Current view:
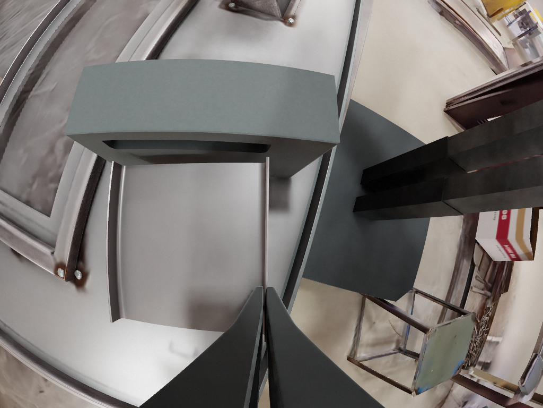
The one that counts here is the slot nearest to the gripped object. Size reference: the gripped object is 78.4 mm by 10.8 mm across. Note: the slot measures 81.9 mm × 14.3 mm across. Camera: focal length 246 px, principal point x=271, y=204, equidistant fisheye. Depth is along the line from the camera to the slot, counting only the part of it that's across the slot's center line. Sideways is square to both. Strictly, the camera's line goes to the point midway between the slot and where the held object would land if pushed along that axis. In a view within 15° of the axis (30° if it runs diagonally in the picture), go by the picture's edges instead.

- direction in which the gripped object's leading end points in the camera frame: [0.01, -0.99, 0.11]
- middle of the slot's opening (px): x=183, y=145
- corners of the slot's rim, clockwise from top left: x=101, y=140, x=271, y=144, x=266, y=153, x=112, y=149
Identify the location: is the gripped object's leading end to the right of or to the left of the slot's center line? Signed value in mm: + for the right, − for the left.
1.6
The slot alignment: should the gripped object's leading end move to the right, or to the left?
left
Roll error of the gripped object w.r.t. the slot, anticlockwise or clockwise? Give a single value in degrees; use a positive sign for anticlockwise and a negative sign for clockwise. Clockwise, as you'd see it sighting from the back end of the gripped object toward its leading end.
10
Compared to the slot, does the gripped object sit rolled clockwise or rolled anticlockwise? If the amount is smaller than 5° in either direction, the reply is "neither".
anticlockwise
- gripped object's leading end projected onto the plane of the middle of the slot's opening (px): x=186, y=145
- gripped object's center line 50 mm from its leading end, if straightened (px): x=181, y=269
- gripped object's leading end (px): x=185, y=160
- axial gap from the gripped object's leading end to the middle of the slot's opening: 7.6 mm
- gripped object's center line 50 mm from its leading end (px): x=181, y=269
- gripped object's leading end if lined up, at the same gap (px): x=182, y=160
